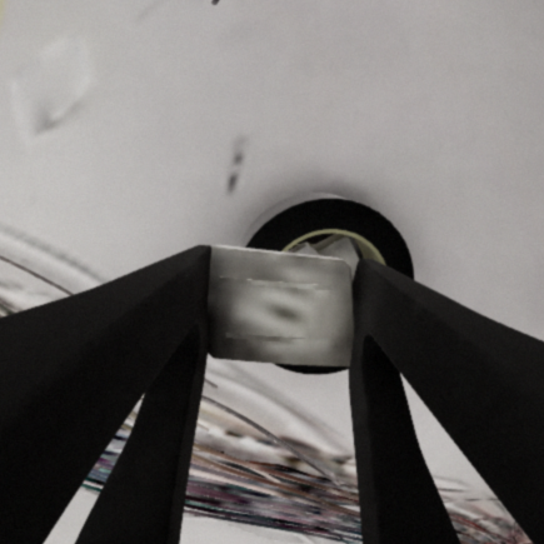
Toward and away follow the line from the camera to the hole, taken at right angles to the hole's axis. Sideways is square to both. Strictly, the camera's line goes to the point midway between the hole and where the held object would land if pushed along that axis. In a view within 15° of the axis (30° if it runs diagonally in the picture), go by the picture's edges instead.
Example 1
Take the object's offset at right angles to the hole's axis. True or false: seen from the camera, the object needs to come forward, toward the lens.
False

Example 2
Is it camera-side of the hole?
Yes.

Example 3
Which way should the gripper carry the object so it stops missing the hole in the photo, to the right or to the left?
It should carry it to the right.

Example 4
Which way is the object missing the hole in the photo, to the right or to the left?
It's missing it to the left.

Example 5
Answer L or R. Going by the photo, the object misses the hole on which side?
L

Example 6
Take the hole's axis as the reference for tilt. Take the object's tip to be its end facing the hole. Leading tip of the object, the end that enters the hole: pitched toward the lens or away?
Away
